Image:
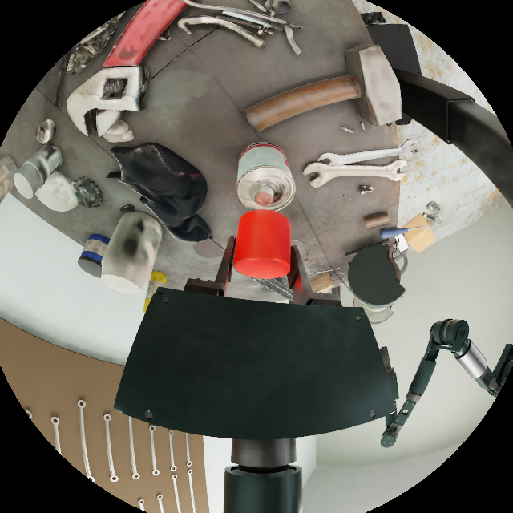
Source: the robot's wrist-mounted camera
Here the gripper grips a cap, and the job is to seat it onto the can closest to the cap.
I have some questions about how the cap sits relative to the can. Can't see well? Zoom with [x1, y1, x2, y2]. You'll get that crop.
[220, 190, 330, 300]
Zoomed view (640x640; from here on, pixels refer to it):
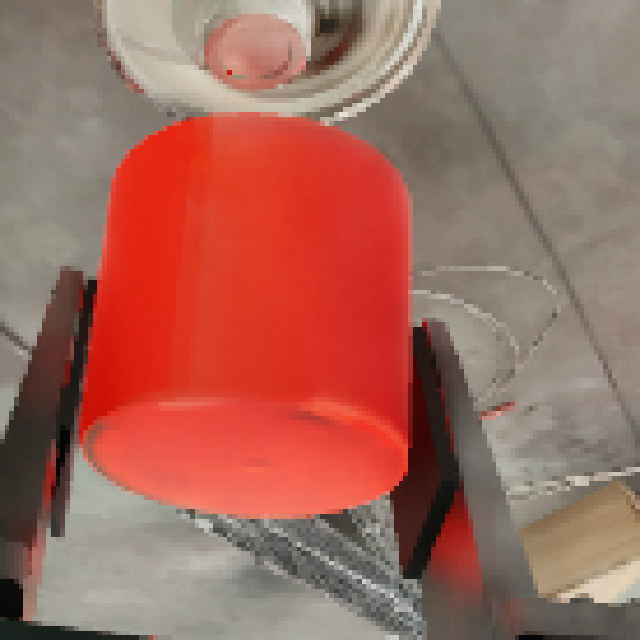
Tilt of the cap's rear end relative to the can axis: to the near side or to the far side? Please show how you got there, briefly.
Leading end at (260, 208)
50 mm back along its center line: (242, 459)
If it were straight, that would be at (274, 440)
The difference has a component of 20.9 px to the far side
At about 3.11 px/mm, that's 20.9 / 3.11 = 6.7 mm
Its rear end leans asin(6.7 / 50) = 8° that way, so its leading end points to the near side
So: far side
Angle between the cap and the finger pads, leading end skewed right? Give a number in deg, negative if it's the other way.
0
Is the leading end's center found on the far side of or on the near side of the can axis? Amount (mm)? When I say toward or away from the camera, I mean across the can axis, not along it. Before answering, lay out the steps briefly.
Leading end at (260, 208), can at (254, 53)
Gap along the axis ≈ 30.6 mm
Pushed straight on, it lands at (252, 99)
Its miss has a component of 45.8 px to the far side
Scale that way ≈ 3.75 px/mm
Offset = 45.8 / 3.75 = 12.2 mm
So: 12.2 mm to the far side
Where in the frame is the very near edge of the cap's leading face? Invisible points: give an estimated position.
(250, 112)
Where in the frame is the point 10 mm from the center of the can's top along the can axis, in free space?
(257, 86)
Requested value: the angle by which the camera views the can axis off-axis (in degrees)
39
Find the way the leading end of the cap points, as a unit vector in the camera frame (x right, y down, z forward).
[0.08, -0.90, 0.43]
